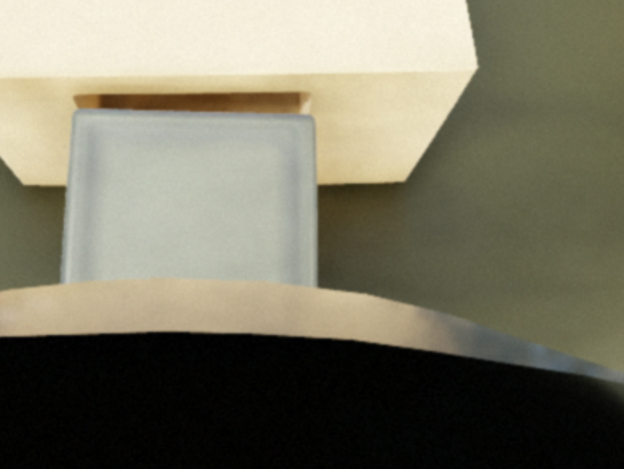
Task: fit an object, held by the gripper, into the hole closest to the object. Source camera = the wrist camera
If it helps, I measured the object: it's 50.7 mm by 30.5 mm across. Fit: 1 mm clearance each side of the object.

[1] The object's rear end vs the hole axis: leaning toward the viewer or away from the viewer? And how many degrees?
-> Away, 6°

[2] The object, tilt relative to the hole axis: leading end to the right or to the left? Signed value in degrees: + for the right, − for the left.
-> 1

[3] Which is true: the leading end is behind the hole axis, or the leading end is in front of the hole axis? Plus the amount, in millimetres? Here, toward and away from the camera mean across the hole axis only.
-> In front, 6.8 mm

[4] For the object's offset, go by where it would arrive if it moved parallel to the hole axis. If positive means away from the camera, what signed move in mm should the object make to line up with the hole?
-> +6.8 mm

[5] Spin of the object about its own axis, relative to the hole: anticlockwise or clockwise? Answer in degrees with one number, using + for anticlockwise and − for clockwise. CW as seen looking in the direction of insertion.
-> -3

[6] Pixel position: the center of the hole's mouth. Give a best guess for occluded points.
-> (195, 122)

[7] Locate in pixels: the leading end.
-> (193, 129)

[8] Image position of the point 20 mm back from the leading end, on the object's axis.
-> (191, 217)

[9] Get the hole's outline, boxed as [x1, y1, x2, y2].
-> [71, 91, 313, 146]

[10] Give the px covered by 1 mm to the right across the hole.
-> 4.3

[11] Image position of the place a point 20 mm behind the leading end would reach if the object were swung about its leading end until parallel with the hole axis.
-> (192, 215)

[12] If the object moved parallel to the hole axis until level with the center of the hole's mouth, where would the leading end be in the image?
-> (194, 110)

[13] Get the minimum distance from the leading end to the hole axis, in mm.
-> 6.9 mm
